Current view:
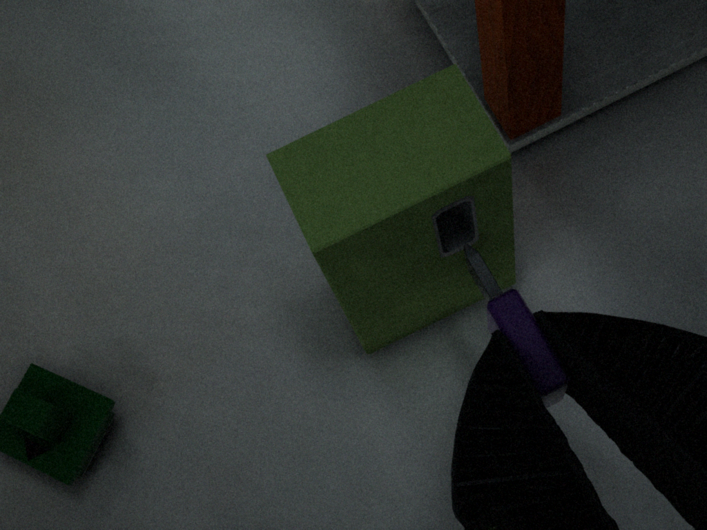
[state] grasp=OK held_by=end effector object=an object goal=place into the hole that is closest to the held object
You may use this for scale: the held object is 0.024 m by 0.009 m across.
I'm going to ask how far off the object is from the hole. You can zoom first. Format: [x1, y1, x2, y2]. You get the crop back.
[310, 160, 610, 460]
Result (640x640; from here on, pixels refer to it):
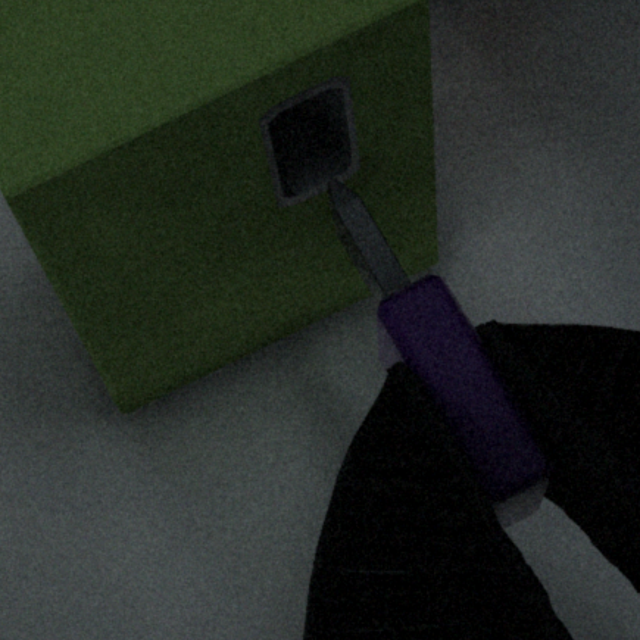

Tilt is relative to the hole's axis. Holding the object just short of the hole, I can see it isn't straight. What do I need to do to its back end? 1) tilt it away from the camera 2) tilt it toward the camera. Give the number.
2

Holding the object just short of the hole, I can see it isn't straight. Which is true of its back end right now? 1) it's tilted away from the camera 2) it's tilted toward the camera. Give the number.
1

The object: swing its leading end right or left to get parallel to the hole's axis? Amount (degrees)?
right, 2°

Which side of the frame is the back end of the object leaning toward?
Right

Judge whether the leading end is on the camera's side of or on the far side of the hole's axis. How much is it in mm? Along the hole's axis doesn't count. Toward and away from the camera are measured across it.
far side, 9.6 mm

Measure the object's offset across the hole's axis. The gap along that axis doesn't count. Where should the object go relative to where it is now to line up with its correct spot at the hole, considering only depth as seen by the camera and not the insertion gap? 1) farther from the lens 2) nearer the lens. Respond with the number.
2

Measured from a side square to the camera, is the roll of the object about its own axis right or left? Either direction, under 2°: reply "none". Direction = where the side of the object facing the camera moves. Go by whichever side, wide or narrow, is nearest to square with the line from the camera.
right
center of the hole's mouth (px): (312, 144)
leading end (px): (332, 188)
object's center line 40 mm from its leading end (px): (499, 470)
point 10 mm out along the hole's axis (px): (349, 213)
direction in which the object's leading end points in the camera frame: [-0.45, -0.83, 0.34]
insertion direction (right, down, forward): [-0.40, -0.82, 0.41]
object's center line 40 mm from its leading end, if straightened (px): (488, 470)
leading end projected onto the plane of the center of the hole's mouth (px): (323, 173)
